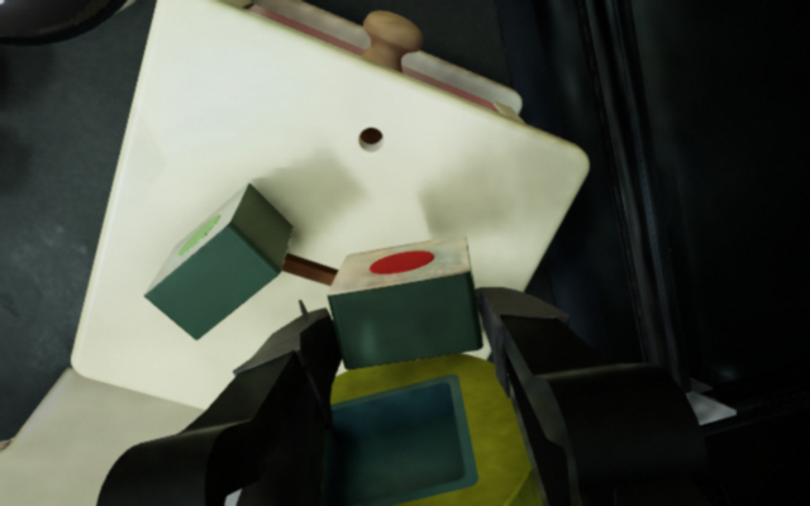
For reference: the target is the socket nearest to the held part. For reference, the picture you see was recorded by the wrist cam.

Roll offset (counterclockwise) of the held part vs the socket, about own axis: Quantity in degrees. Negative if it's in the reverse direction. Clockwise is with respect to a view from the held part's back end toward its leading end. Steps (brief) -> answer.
Across its leading end, its midline runs from (353, 342) to (480, 322)
Matched to the socket, that would run from (352, 344) to (480, 321)
So it's rolled about 4° clockwise
Final answer: -4
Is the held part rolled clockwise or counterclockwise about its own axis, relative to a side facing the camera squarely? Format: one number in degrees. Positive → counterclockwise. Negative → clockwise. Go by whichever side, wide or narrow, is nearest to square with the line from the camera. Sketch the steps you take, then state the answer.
Across its leading end, its midline runs from (353, 342) to (480, 322)
Square to the camera, that would run from (352, 345) to (479, 319)
So it's rolled about 7° clockwise
Final answer: -7
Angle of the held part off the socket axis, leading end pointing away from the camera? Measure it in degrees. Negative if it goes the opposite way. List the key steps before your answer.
If it were straight, the held part would be seen about 58° from end-on
It's seen about 67° from end-on
Its back end leans 67 - 58 = 9° farther from the camera, so its leading end points closer to the camera
Final answer: -9
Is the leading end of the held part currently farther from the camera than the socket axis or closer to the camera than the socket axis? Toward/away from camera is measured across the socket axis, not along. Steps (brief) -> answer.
Leading end at (416, 332), socket at (387, 441)
Gap along the axis ≈ 20.8 mm
Pushed straight in, it lands at (434, 389)
Its miss has a component of 33.2 px farther from the camera
Scale that way ≈ 2.25 px/mm
Offset = 33.2 / 2.25 = 14.8 mm
Final answer: Farther
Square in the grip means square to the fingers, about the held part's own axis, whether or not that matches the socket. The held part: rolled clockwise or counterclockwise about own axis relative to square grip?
Clockwise
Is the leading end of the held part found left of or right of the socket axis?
Right
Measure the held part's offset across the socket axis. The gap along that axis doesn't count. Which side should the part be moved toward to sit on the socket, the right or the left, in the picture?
left
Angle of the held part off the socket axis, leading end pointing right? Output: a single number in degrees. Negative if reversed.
-6
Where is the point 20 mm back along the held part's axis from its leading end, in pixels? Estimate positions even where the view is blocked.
(402, 266)
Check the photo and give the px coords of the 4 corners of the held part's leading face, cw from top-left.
(361, 318), (477, 299), (484, 351), (343, 372)
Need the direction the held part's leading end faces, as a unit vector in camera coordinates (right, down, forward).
[0.19, 0.94, 0.27]
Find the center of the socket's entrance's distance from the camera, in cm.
18.5 cm
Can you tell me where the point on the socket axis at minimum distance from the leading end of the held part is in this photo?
(366, 382)
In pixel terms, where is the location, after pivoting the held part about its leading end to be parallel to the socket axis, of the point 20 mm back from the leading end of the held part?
(397, 272)
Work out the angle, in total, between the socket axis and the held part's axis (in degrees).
11°
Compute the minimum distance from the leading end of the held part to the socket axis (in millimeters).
22.7 mm
